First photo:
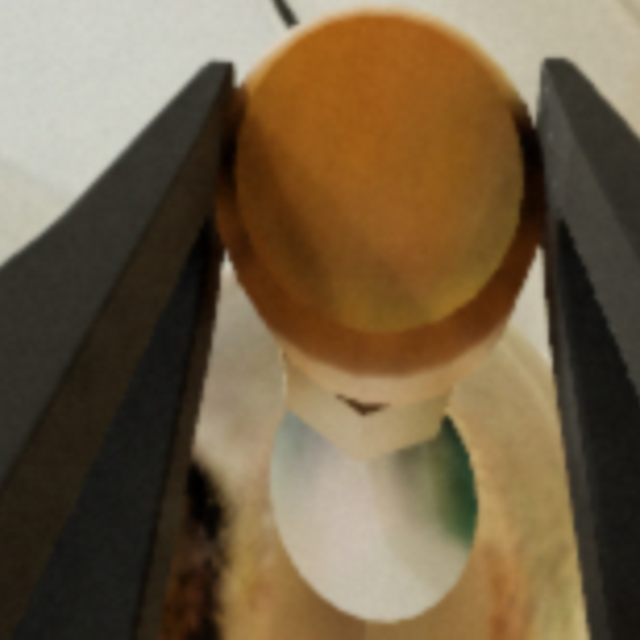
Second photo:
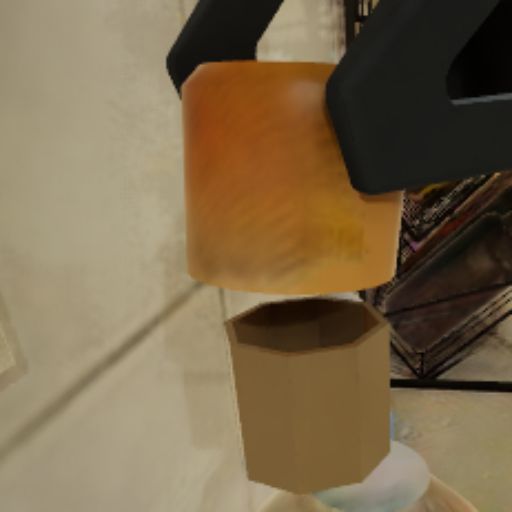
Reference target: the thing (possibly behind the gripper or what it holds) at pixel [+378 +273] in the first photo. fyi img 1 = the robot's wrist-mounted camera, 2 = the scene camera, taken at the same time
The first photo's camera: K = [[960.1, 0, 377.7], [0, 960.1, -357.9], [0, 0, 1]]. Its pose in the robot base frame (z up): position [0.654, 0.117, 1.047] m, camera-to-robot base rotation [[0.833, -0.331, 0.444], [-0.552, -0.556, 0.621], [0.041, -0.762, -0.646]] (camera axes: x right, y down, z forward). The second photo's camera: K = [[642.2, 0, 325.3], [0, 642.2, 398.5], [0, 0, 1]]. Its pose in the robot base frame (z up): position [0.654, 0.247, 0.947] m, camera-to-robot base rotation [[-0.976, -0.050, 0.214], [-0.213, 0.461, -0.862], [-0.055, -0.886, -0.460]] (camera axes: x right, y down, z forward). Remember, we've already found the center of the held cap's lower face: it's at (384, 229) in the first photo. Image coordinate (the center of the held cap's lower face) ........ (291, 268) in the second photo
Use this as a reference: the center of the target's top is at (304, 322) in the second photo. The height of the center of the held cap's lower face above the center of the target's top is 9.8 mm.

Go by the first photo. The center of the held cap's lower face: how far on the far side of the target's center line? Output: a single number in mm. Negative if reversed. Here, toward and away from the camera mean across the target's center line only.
1.7
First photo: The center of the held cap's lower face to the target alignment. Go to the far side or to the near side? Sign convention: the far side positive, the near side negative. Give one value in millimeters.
-1.7
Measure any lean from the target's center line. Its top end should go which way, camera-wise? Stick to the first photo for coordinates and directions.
Away from the camera.
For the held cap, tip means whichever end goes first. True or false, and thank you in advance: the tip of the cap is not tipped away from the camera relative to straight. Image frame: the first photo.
False
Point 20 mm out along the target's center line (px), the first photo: (386, 213)
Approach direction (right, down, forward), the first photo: [-0.04, 0.76, 0.65]
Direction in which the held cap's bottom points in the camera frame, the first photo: [-0.03, 0.69, 0.73]
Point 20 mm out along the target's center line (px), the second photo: (295, 201)
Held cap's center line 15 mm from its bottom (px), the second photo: (292, 170)
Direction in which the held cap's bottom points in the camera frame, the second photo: [-0.03, 0.92, 0.40]
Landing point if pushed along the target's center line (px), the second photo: (296, 325)
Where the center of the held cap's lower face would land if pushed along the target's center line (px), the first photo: (380, 257)
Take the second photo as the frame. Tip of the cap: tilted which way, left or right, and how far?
5° to the left
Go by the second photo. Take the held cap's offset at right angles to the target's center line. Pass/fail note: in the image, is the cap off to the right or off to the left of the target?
Off to the left
